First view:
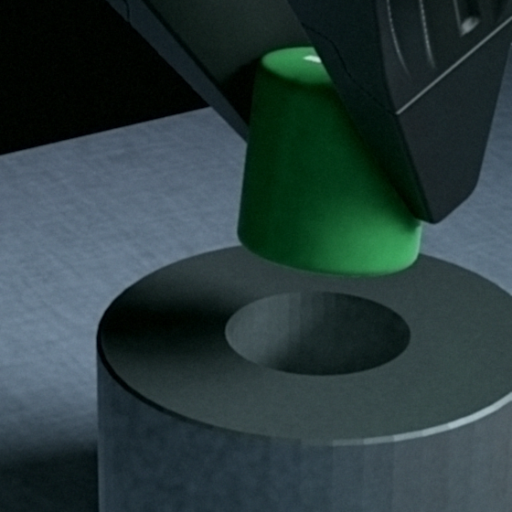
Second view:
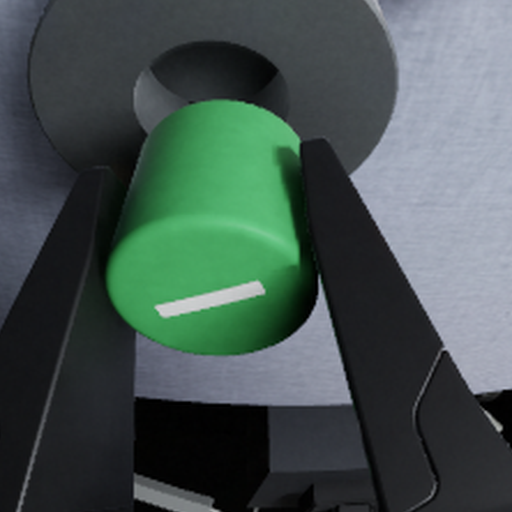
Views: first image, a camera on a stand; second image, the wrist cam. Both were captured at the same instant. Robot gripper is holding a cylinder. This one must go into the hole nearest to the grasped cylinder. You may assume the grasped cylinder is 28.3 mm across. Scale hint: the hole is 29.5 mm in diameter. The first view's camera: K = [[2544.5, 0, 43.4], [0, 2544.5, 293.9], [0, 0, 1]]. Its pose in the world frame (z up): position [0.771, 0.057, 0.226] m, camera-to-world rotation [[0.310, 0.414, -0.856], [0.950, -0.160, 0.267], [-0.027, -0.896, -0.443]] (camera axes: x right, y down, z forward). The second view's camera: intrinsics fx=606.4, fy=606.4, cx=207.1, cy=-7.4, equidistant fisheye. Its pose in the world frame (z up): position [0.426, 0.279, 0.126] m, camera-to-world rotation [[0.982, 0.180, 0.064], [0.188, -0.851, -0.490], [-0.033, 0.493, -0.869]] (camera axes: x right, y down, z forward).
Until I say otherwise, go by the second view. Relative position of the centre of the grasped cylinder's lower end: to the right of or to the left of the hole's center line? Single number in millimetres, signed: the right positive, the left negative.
3
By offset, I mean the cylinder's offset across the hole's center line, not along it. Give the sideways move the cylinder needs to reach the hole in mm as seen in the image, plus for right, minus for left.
-3 mm
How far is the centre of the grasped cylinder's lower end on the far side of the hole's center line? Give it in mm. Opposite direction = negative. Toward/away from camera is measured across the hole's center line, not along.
1
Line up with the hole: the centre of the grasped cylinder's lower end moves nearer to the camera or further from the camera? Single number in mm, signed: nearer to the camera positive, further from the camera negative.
1
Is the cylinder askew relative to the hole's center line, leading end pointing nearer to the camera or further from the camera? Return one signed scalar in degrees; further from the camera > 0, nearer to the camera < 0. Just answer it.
9
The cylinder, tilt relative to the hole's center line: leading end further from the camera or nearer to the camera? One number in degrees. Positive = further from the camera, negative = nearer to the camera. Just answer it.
9
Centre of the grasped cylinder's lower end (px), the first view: x=326, y=249
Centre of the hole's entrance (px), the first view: x=317, y=332
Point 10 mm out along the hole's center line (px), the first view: x=319, y=276
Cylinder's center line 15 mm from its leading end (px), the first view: x=337, y=157
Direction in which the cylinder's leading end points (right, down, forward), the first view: [-0.08, 0.94, 0.32]
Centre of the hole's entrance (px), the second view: x=211, y=105
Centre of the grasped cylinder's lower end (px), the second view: x=224, y=168
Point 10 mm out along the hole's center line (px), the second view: x=210, y=142
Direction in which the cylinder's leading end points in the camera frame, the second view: [0.09, -0.35, 0.93]
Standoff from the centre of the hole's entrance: 16 mm
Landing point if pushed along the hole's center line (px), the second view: x=225, y=108
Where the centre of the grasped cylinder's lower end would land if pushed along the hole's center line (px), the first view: x=323, y=339
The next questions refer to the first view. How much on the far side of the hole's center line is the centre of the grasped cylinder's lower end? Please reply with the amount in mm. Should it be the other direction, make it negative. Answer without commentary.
-2
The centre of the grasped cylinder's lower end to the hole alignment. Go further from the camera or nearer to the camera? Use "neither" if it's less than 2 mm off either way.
Further
